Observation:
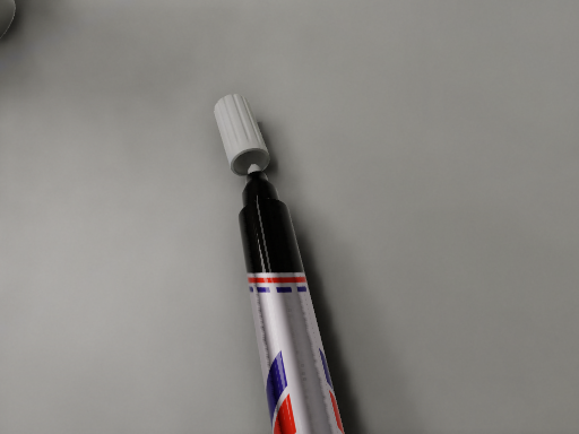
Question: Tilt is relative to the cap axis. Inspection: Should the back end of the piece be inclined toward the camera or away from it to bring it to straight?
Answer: The back end should be inclined 5° away from the camera.

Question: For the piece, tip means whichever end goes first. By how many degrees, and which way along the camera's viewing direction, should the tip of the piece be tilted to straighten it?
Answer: 5° toward the camera

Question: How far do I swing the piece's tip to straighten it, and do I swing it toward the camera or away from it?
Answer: 5°, toward the camera

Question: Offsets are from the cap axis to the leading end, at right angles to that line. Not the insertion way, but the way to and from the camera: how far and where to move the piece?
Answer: 2.6 mm farther from the camera

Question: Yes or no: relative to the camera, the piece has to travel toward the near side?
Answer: No

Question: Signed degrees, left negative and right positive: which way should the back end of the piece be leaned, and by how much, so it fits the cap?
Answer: +5°

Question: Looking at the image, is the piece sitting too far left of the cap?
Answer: No

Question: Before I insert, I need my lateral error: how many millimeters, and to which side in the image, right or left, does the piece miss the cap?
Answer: 0.7 mm, right

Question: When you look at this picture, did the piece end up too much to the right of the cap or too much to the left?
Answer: right
